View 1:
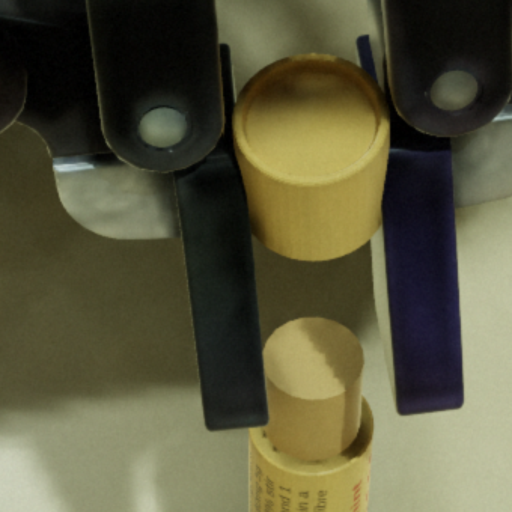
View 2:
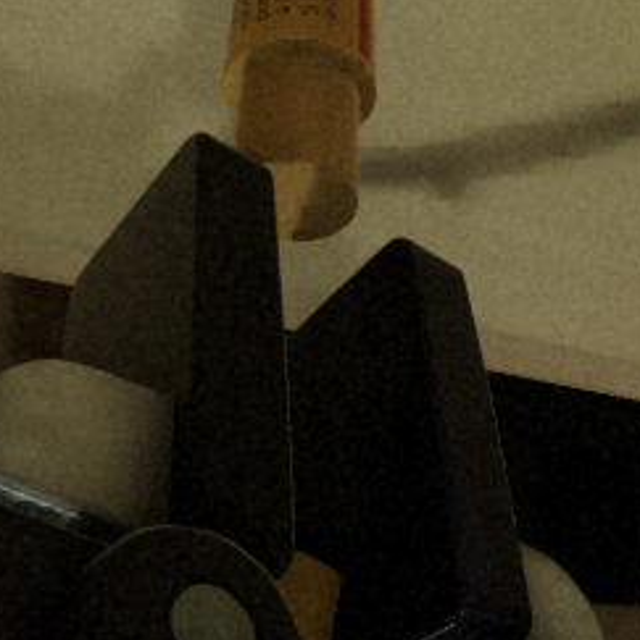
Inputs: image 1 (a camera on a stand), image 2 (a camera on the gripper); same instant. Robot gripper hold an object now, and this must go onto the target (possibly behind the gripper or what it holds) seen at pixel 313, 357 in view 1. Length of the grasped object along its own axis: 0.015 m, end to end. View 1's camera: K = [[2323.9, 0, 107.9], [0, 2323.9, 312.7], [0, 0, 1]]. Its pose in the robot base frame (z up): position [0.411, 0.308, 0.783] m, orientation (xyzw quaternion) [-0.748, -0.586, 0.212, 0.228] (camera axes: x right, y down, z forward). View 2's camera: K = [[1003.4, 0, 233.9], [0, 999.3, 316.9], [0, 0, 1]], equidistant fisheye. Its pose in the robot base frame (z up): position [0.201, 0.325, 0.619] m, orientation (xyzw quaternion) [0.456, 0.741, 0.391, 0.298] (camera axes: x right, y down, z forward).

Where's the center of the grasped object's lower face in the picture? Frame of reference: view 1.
(314, 198)
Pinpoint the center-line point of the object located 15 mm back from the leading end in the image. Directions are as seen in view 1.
(310, 118)
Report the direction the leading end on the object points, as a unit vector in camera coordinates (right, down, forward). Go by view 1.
[0.10, 0.47, 0.87]
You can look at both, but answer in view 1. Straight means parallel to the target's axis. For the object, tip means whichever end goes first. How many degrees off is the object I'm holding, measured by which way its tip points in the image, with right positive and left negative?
2°
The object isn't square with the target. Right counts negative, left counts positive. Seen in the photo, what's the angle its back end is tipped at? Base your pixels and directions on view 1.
2°
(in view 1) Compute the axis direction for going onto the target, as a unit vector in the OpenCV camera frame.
[0.05, 0.59, 0.81]
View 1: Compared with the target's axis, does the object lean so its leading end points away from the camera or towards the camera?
away
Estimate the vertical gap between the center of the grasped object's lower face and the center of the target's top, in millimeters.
32.0 mm
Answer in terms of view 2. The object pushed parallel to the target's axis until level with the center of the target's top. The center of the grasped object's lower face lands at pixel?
(269, 211)
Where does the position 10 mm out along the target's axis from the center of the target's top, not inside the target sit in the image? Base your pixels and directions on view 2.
(285, 298)
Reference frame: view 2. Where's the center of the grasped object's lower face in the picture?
(239, 558)
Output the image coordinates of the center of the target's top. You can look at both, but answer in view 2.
(292, 203)
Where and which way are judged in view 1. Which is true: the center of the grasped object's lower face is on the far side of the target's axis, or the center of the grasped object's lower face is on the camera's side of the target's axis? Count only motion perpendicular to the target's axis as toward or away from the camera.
camera's side
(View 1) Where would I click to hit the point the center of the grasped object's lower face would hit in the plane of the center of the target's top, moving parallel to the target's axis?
(308, 374)
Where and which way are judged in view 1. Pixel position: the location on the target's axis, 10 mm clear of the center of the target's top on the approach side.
(315, 306)
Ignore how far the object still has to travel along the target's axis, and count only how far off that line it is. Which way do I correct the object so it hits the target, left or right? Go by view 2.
right
